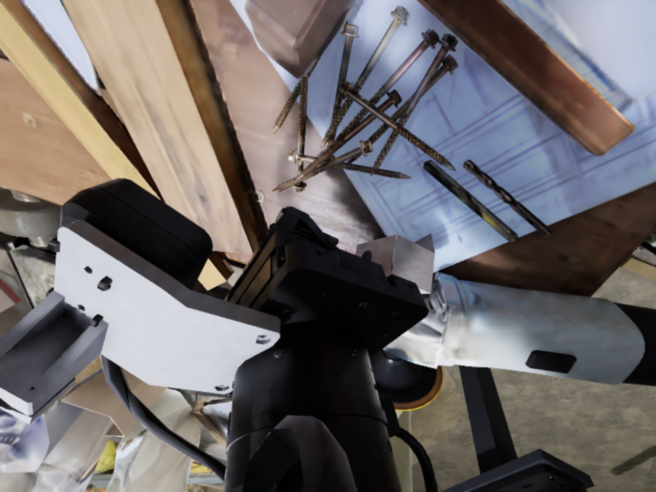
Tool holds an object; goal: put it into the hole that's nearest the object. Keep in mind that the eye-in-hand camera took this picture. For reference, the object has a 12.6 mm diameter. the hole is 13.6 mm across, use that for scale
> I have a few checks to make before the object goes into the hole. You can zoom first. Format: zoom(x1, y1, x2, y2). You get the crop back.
zoom(280, 210, 380, 310)
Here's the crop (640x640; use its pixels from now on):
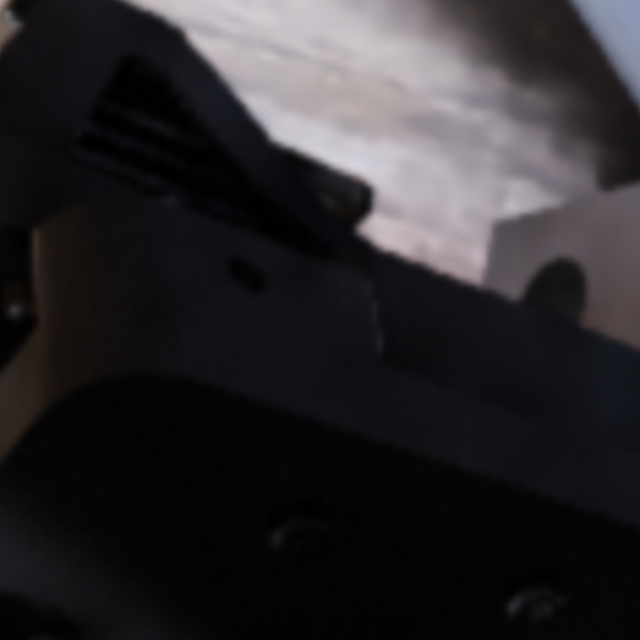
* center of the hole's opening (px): (549, 309)
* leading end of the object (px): (362, 208)
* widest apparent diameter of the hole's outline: 109 px
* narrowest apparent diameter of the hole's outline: 63 px
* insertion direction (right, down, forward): [0.82, 0.35, 0.46]
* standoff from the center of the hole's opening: 30 mm
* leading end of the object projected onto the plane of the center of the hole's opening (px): (562, 295)
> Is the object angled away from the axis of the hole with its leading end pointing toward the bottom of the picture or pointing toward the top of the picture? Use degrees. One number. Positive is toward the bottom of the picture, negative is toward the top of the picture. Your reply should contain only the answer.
0
